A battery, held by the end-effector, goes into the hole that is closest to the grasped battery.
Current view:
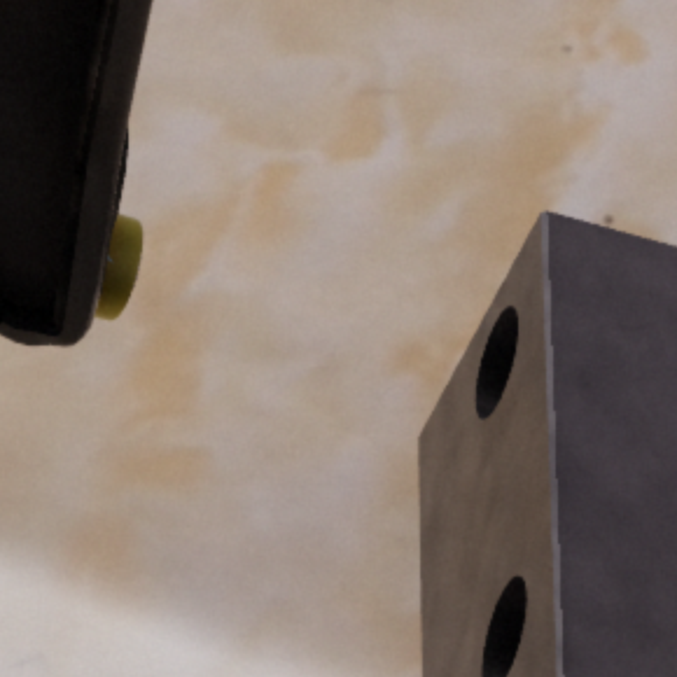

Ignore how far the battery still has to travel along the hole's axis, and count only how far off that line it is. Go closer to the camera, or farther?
Farther.
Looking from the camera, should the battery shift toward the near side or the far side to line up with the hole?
Far side
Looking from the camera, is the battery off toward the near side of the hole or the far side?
Near side
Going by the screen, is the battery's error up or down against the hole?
The error is down on the screen.
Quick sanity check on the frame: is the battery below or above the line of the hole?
Below
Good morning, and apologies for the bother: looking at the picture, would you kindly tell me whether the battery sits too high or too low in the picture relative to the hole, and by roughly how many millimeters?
Too low, by 0.8 mm
